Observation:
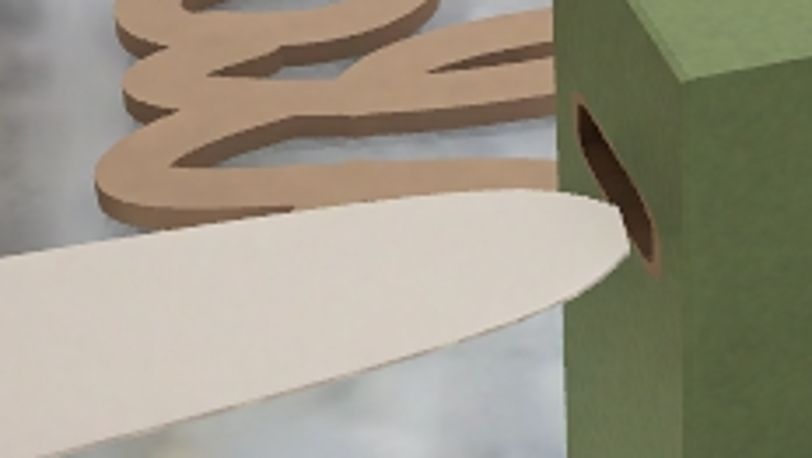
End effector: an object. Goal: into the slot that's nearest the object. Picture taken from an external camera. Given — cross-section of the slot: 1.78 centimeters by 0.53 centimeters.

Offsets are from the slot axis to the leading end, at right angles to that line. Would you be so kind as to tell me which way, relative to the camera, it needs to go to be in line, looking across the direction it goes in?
Away from the camera
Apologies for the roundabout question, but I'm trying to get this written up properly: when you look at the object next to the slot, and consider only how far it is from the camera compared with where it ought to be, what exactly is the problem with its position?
It's too close to the camera
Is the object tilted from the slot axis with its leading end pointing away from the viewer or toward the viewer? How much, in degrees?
9 deg toward
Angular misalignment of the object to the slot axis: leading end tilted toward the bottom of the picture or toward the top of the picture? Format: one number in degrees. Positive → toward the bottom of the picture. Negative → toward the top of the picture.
-1
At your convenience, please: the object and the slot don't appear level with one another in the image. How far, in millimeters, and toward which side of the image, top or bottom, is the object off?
Toward the bottom, 3.6 mm
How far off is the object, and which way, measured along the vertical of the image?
3.6 mm toward the bottom
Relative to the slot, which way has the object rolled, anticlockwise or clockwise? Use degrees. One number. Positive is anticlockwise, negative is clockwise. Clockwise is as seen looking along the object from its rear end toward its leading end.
-13
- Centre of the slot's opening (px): (614, 181)
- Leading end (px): (624, 229)
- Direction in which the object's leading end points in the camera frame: [0.95, -0.20, 0.25]
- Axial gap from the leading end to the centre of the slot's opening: 2.9 mm
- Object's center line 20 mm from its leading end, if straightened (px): (344, 287)
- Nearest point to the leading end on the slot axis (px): (577, 189)
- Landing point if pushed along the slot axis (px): (662, 221)
